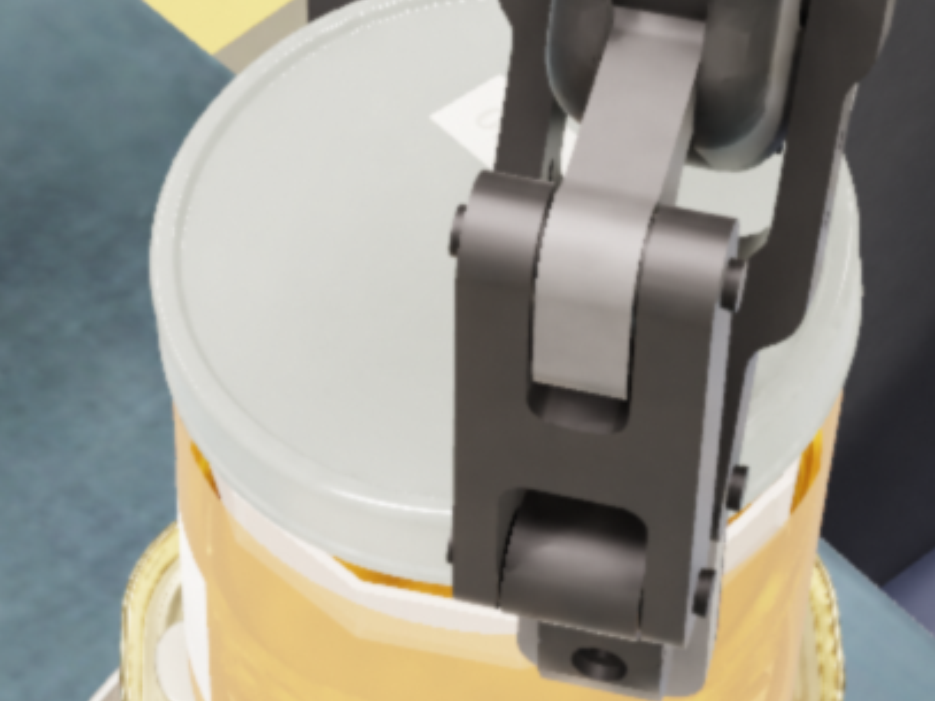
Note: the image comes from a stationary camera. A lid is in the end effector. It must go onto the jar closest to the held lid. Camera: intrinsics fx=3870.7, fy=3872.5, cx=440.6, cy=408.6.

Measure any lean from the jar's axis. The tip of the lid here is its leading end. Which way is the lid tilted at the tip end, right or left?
Right
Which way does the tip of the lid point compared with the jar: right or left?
Right
